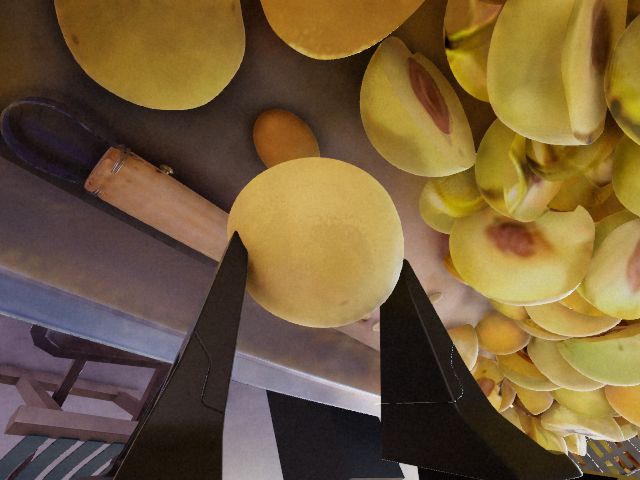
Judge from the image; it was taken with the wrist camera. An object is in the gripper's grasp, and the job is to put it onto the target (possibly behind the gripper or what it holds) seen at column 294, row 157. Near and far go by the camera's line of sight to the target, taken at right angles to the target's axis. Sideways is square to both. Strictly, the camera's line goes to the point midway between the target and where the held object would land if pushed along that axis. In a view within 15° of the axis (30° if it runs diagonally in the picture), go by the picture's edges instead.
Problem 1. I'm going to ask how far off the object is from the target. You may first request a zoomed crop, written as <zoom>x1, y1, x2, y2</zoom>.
<zoom>150, 70, 440, 360</zoom>
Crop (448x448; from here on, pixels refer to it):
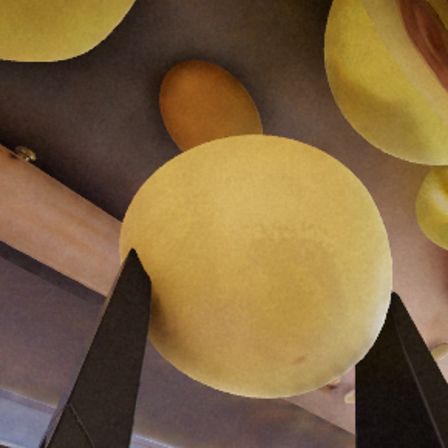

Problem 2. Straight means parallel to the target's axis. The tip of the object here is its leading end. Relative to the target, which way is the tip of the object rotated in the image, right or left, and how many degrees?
Right, 4 degrees

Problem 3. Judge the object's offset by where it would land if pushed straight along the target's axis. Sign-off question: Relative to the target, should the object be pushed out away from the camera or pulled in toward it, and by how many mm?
In toward the camera, 7 mm

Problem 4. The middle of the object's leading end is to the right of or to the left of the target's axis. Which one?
left

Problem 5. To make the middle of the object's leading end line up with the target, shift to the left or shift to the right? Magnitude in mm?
right, 8 mm
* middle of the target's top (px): (223, 135)
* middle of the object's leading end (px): (261, 264)
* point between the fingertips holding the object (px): (266, 279)
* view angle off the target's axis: 27°
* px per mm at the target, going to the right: 3.3
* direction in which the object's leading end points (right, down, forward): [-0.22, -0.60, 0.77]
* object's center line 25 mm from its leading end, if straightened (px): (298, 336)
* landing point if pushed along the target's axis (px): (211, 166)
